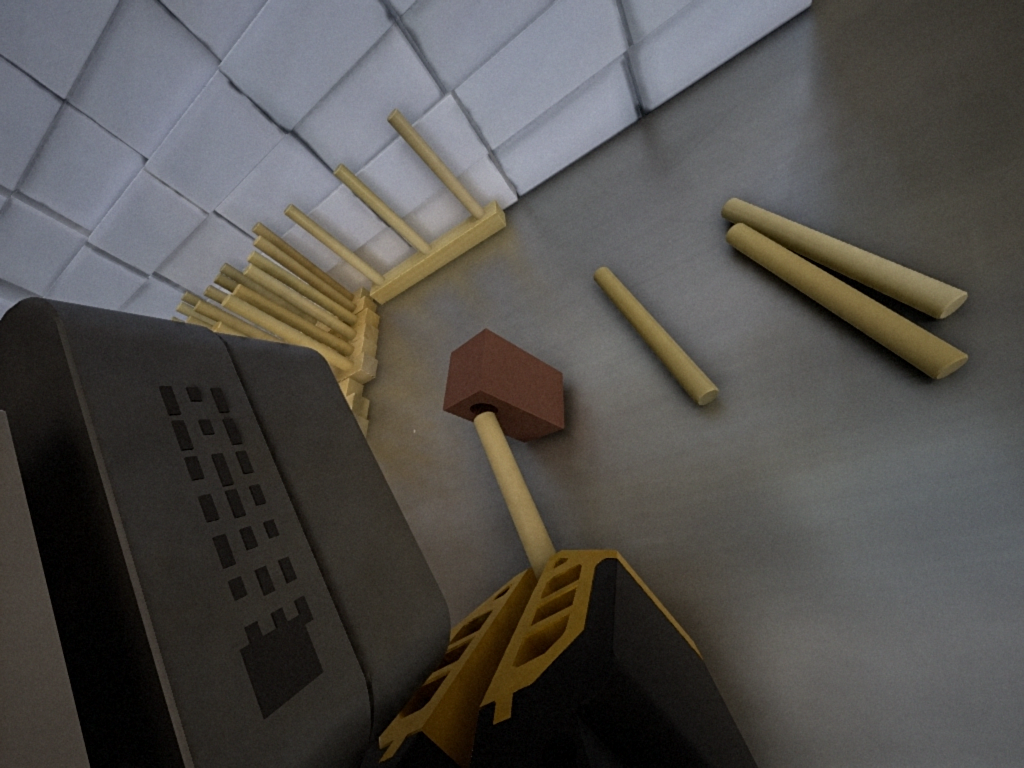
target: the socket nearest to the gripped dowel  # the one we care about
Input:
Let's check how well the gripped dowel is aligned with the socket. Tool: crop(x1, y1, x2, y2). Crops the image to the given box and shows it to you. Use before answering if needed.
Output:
crop(410, 360, 540, 490)
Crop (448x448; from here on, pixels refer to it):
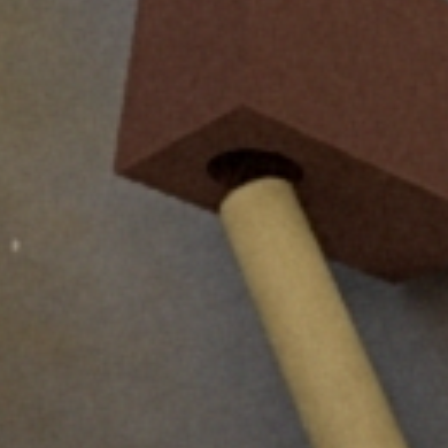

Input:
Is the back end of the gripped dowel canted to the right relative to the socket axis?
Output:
yes

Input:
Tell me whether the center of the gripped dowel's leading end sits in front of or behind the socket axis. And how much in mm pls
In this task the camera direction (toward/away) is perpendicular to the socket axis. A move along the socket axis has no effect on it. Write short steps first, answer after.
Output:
Leading end at [254, 198], socket at [254, 172]
Gap along the axis ≈ 3.6 mm
Pushed straight in, it lands at [256, 171]
Its miss has a component of 1.0 px toward the viewer
Scale that way ≈ 3.78 px/mm
Offset = 1.0 / 3.78 = 0.3 mm
Final answer: in front, 0.3 mm

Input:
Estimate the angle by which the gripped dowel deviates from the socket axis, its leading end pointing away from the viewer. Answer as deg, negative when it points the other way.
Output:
+6
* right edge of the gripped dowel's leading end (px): [290, 187]
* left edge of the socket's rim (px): [205, 168]
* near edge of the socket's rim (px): [256, 149]
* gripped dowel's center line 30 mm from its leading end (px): [352, 429]
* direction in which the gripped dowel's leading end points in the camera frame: [-0.38, -0.77, 0.52]
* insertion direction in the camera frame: [0.04, -0.86, 0.51]
